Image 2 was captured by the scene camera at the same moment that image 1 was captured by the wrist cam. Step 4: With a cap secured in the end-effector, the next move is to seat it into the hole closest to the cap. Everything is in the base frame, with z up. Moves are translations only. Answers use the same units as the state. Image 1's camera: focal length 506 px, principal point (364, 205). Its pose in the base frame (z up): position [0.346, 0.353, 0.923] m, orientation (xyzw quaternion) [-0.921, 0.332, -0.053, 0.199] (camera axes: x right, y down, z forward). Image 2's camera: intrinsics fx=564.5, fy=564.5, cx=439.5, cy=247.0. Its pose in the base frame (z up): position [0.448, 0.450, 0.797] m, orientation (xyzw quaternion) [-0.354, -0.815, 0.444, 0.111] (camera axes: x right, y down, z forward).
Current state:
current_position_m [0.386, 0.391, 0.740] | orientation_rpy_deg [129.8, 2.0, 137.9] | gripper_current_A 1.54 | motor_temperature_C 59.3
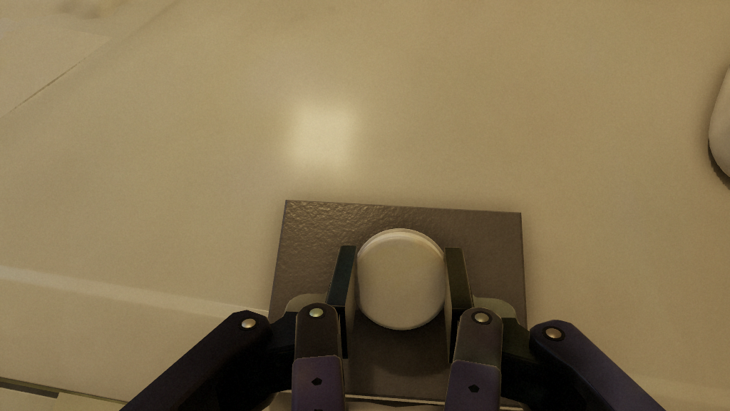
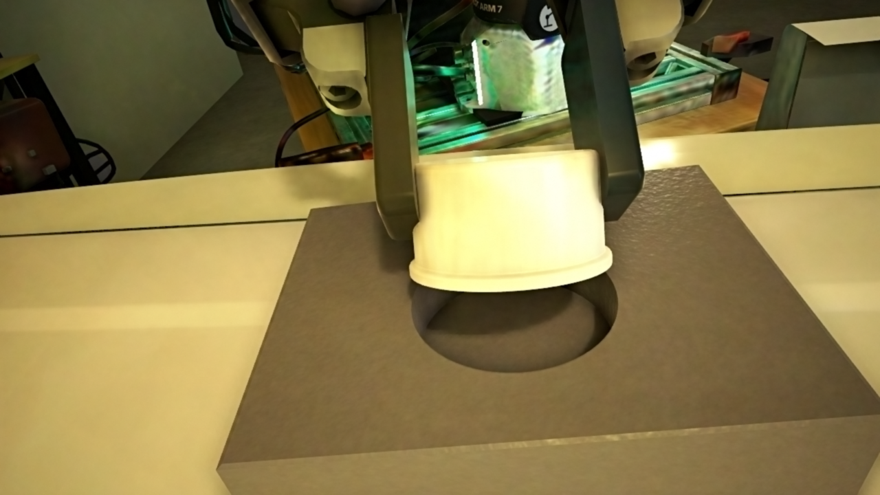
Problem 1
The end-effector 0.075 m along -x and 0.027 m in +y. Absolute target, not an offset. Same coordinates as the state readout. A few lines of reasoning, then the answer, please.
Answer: Now at [0.386, 0.391, 0.740]
Move by [-0.075, 0.027, 0.000]
x: 0.386 - 0.075 = 0.311
y: 0.391 + 0.027 = 0.418
z: 0.740 + 0.000 = 0.740
So: [0.311, 0.418, 0.740]
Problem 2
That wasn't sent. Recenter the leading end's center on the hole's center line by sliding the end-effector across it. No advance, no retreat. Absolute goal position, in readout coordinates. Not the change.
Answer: [0.386, 0.391, 0.740]
